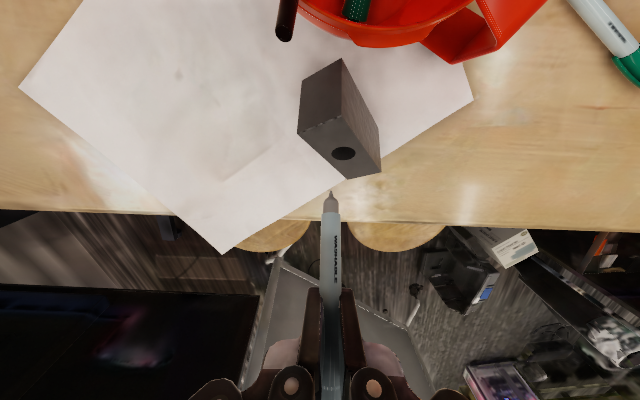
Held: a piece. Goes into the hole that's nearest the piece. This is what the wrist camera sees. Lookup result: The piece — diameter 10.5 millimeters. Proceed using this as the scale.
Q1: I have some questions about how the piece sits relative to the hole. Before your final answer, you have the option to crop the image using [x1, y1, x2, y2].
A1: [250, 110, 420, 280]
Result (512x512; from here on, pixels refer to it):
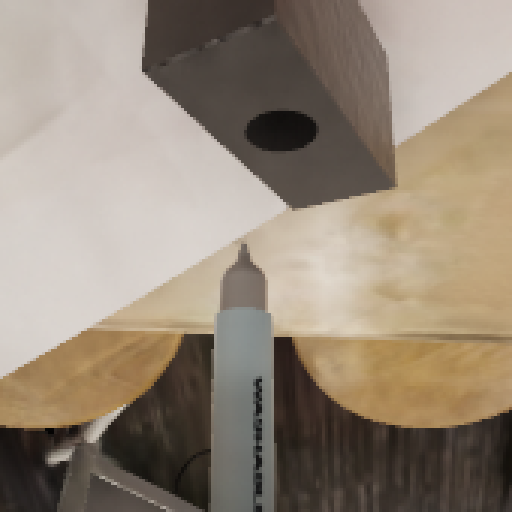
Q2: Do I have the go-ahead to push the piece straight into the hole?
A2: Not yet. Swing the piece's tail end 3° to the far side, pivoting on its leading end. Shift the piece 7.2 mm right and 6.7 mm to the far side. Then slide it straight in.
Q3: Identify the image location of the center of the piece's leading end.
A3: [244, 243]
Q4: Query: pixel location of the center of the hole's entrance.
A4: [281, 132]
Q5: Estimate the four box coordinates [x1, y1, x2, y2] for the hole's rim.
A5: [244, 110, 317, 151]
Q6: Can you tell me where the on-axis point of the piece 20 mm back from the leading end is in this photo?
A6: [243, 345]
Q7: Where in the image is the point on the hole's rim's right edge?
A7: [317, 131]
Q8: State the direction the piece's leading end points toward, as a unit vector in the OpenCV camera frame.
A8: [0.03, -0.92, 0.39]
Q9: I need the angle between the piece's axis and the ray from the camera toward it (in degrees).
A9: 64
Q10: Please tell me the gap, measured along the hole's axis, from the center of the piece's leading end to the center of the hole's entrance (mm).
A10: 28.8
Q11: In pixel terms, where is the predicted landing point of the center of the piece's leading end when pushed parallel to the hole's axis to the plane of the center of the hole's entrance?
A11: [246, 114]
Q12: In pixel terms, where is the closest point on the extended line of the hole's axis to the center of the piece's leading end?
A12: [281, 256]
